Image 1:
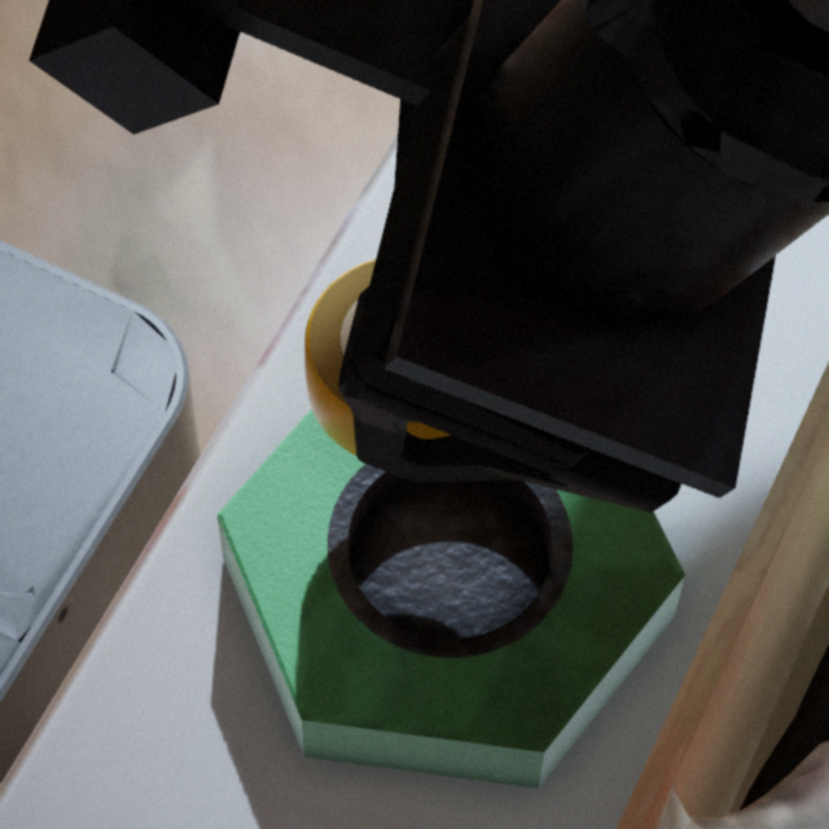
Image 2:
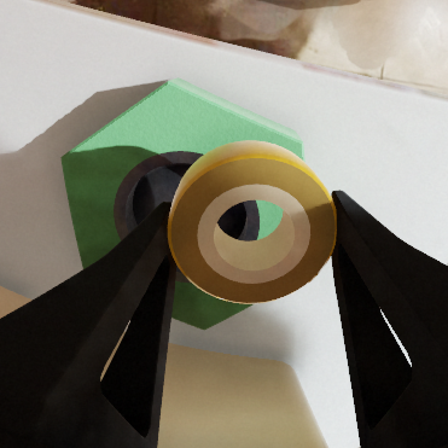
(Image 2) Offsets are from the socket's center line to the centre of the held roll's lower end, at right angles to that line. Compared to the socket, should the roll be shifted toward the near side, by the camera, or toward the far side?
Toward the far side, 19 mm.
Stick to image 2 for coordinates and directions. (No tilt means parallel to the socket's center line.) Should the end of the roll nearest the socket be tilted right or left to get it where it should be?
right
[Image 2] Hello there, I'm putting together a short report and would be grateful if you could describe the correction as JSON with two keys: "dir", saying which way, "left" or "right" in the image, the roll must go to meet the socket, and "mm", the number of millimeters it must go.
{"dir": "left", "mm": 20}
